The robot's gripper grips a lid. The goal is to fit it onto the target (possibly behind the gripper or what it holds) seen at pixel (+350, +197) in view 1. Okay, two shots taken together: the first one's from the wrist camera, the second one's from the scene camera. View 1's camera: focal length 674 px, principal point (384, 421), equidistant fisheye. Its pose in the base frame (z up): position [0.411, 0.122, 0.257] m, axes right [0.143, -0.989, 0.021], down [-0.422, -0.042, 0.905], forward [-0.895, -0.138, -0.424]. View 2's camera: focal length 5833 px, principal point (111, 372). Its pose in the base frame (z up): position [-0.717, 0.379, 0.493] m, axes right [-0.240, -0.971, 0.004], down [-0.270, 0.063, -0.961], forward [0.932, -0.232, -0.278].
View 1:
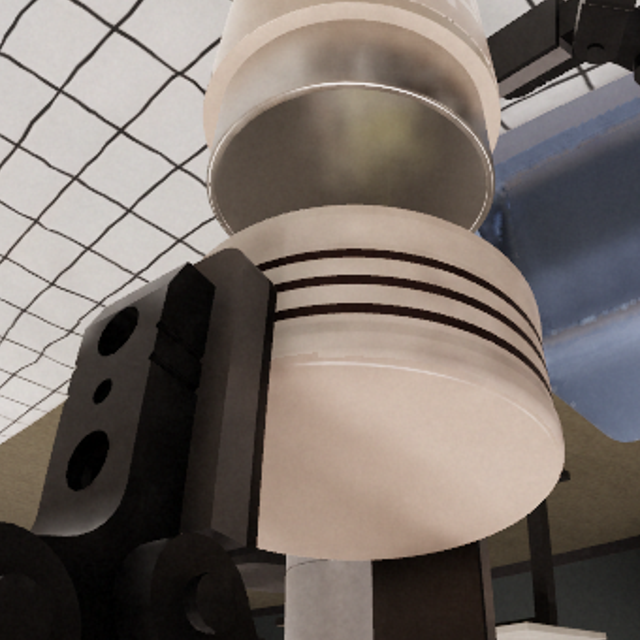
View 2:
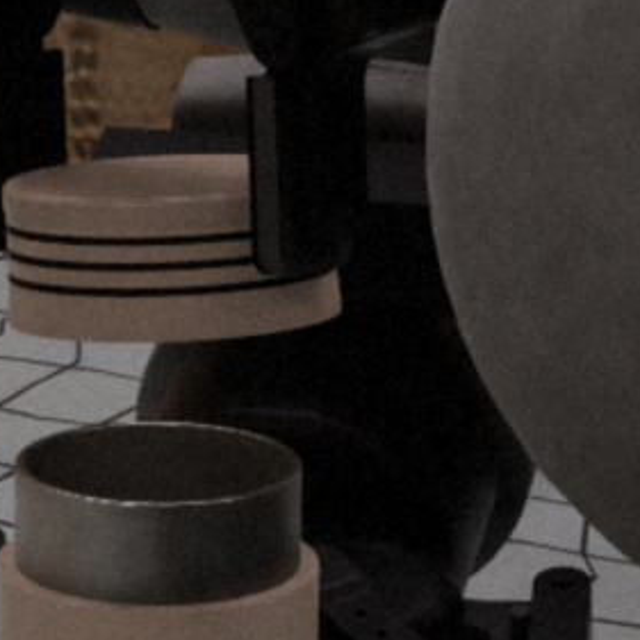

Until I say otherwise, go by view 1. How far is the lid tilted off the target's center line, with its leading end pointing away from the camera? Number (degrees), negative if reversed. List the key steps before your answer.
If it were straight, the lid would be seen about 59° from end-on
It's seen about 51° from end-on
Its rear end leans 59 - 51 = 8° toward the camera, so its leading end points away from the camera
So: 8
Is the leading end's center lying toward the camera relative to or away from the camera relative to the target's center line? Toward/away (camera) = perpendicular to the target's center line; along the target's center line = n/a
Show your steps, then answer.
View 1: leading end at (355, 348), target at (350, 197)
View 2: leading end at (174, 315), target at (158, 461)
Let g be the gap along the axis, d the offset away from view 1's camera, and s the offset to the right in view 1
s ≈ 1.0 mm
In view 1 it looks 25.6 mm out along the axis: 0.72 g + 0.7 d = 25.6
In view 2 it looks 27.6 mm out along the axis: 0.96 g - 0.27 d + 0.1 s = 27.6
Solving: g = 30.2 mm, d = 5.5 mm
So: Away
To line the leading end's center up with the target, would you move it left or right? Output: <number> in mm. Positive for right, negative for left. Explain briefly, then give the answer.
Leading end at (355, 348), target at (350, 197)
Gap along the axis ≈ 30.3 mm
Pushed straight on, it lands at (355, 216)
Its miss has a component of 5.1 px right
Scale that way ≈ 5.19 px/mm
Offset = 5.1 / 5.19 = 1.0 mm
So: -1.0
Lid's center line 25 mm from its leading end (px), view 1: (355, 477)
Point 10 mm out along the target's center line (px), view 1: (350, 236)
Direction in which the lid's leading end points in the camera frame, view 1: [-0.02, -0.84, 0.54]
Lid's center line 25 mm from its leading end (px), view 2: (169, 185)
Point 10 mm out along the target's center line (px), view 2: (158, 411)
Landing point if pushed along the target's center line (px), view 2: (173, 468)
